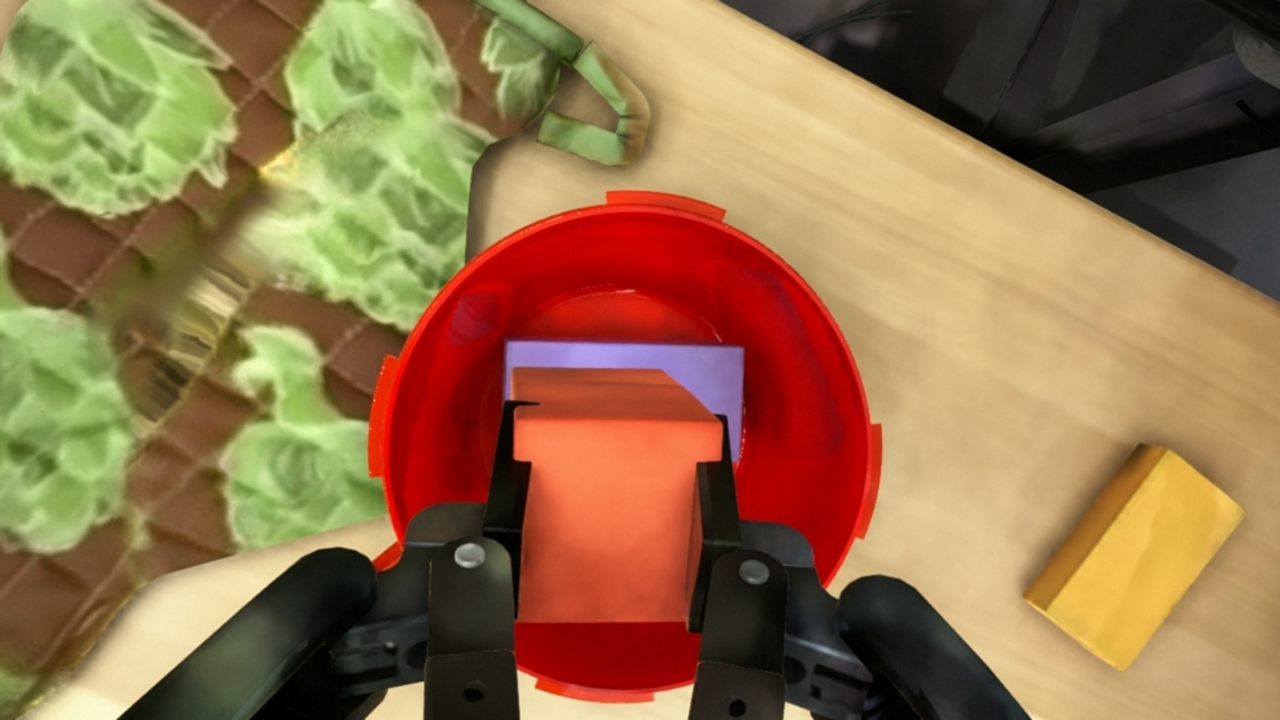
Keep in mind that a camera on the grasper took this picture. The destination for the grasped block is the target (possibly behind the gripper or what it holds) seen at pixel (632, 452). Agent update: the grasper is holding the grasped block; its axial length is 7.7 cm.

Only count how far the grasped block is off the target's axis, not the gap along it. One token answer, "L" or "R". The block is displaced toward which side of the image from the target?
L
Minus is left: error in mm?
-14.8 mm
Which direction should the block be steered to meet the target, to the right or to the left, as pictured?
It should be steered to the right.
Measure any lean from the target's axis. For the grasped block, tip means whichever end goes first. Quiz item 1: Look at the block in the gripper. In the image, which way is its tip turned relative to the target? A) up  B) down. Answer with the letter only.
A
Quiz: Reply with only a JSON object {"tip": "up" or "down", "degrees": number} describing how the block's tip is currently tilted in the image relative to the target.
{"tip": "up", "degrees": 4}
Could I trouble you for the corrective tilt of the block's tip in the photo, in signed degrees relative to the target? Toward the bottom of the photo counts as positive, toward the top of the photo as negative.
+4°
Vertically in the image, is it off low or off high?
High
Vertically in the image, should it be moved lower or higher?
Lower
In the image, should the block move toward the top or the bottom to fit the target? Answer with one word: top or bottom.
bottom
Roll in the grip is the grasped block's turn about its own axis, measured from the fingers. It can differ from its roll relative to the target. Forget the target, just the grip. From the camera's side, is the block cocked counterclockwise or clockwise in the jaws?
counterclockwise
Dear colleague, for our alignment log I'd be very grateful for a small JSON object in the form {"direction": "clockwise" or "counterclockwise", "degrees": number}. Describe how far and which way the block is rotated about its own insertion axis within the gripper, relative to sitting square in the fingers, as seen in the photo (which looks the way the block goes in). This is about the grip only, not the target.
{"direction": "counterclockwise", "degrees": 2}
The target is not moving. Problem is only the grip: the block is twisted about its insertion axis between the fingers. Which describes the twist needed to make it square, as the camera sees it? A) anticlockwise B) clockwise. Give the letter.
B
